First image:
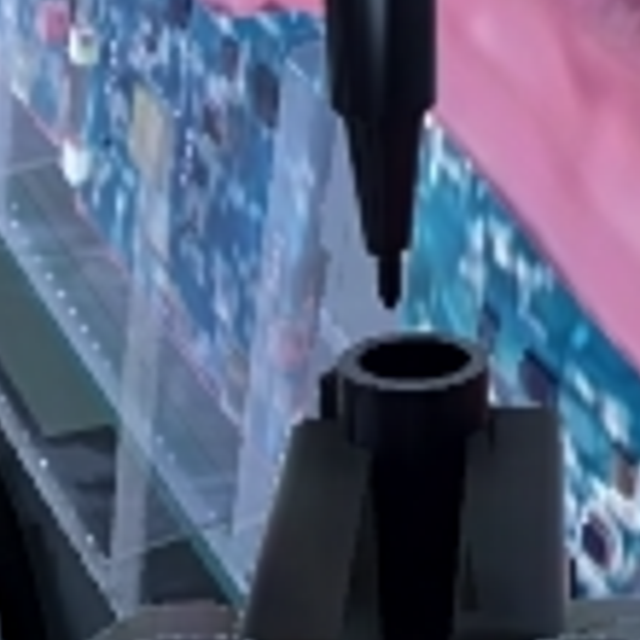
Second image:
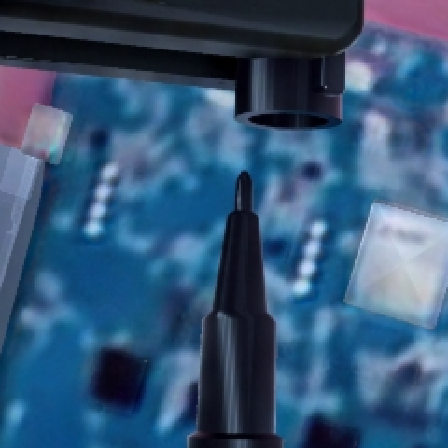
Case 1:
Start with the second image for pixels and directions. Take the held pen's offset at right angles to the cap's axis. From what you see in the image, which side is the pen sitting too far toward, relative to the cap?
The left
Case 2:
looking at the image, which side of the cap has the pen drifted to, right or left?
left
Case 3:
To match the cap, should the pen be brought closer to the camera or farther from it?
Farther
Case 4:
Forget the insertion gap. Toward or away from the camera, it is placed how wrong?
Too much toward the camera
